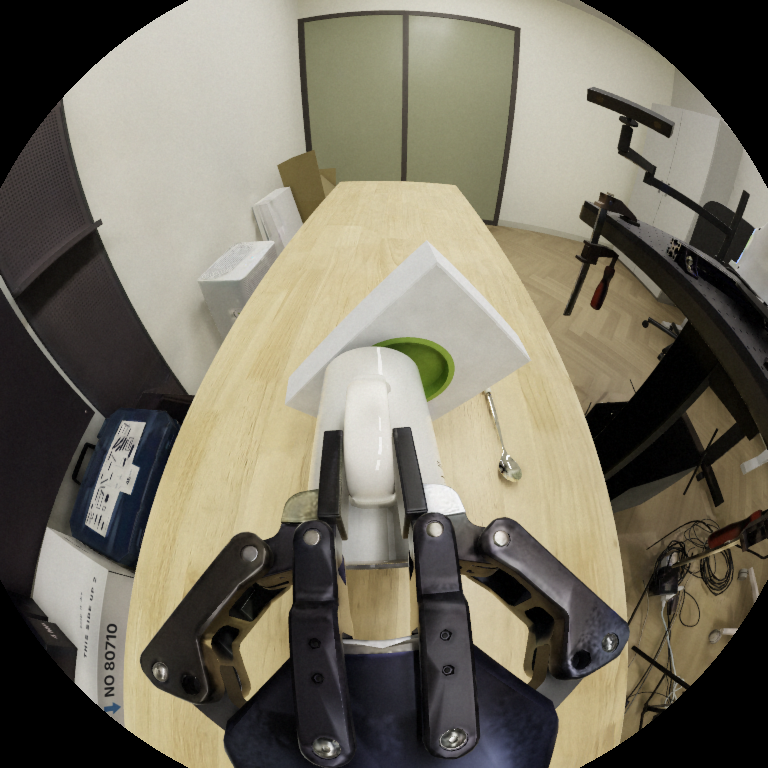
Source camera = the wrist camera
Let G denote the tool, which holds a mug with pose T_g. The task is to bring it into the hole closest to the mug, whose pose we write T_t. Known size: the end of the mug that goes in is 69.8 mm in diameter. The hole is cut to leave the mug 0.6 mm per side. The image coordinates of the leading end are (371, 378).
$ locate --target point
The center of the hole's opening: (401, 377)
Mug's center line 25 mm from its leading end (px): (372, 407)
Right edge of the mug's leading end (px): (418, 373)
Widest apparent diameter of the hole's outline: 96 px
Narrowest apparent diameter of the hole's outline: 62 px
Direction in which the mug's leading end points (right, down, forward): [-0.06, -0.80, 0.60]
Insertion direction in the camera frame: [-0.08, -0.77, 0.63]
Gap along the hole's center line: 2.2 mm
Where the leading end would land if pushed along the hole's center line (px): (371, 375)

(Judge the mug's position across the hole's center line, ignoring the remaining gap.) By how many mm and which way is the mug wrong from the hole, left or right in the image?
21.8 mm left

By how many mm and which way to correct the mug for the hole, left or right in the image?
21.8 mm right

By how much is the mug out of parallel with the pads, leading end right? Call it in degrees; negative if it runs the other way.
1

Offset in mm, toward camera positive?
6.1 mm

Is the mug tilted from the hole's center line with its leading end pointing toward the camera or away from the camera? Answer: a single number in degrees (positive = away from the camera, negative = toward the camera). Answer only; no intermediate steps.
-2

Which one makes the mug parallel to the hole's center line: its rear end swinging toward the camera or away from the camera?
Toward

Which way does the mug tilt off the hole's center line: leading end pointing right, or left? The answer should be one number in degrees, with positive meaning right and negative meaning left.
1

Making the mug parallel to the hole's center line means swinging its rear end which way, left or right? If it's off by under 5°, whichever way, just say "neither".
neither
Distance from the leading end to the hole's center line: 22.6 mm
